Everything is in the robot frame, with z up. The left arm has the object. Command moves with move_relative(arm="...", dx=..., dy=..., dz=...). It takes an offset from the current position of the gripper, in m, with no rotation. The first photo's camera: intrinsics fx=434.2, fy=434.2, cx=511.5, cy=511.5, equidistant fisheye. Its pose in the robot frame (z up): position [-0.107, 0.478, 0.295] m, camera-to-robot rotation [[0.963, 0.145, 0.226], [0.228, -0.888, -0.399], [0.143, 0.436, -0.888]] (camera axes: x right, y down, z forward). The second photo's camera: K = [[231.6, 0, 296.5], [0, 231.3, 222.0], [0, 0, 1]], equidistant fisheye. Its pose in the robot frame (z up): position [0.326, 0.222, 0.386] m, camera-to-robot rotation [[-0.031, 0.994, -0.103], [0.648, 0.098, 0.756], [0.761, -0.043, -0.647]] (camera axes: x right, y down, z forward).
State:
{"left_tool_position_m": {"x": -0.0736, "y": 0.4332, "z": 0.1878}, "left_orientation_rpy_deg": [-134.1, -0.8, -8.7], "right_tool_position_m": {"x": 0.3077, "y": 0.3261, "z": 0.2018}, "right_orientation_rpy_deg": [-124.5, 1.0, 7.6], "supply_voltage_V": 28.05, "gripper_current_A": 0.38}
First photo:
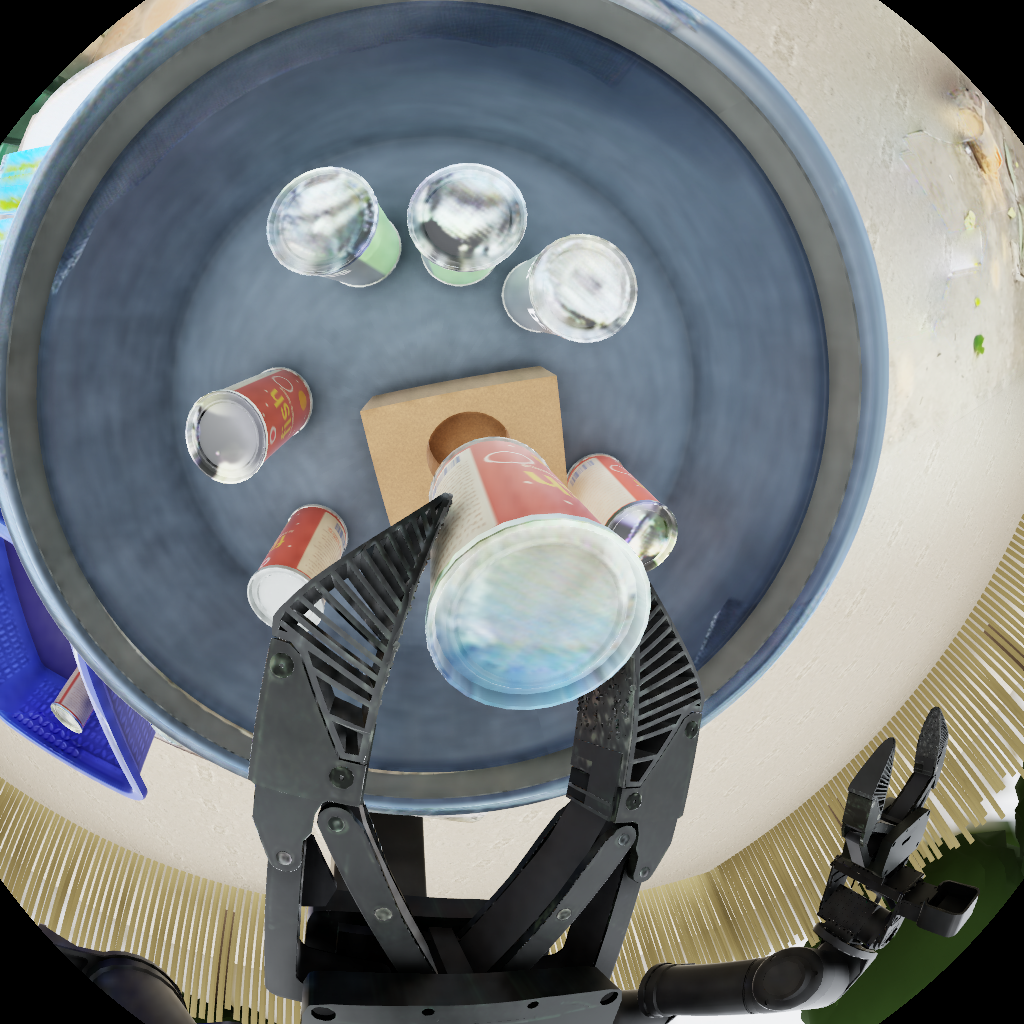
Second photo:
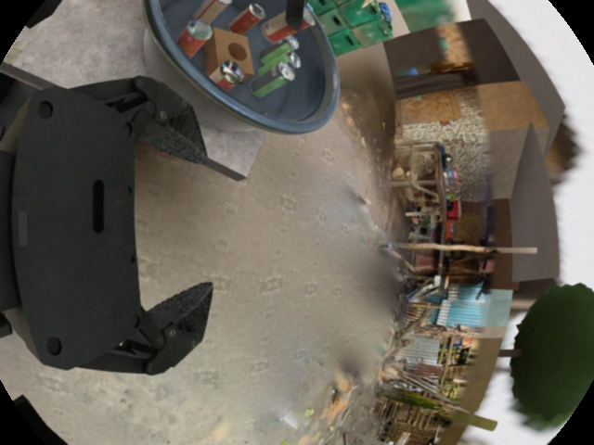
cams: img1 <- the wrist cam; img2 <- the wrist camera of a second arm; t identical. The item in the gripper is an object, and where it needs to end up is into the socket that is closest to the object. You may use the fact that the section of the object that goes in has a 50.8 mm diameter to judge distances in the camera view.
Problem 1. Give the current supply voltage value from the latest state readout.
28.05 V
